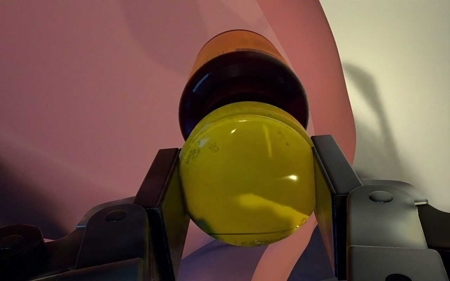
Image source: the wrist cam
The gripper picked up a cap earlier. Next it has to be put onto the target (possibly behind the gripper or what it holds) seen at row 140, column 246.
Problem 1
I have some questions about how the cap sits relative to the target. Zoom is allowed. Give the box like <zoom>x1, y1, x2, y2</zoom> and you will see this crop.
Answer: <zoom>170, 50, 370, 250</zoom>
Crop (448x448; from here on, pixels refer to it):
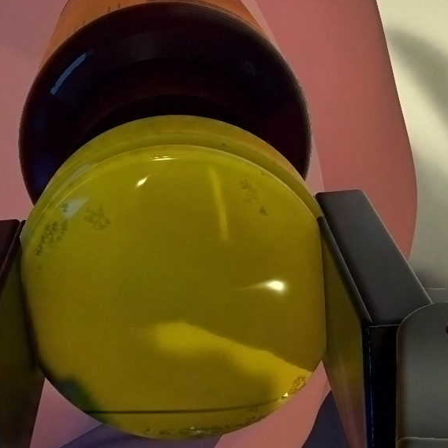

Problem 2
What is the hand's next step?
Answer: Swing the cap's back end 3 deg right, pivoting on its leading end. Move the cap 5.1 mm toward the camera. Then push it straight on.
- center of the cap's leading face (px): [176, 258]
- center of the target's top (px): [172, 203]
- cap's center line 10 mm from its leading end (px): [175, 289]
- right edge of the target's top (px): [285, 189]
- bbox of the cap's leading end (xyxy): [28, 114, 326, 388]
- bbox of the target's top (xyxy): [59, 94, 284, 304]
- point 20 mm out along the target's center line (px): [179, 261]
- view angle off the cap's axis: 23 deg
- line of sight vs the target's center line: 21 deg
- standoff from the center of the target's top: 7.6 mm
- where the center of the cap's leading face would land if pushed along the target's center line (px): [173, 237]
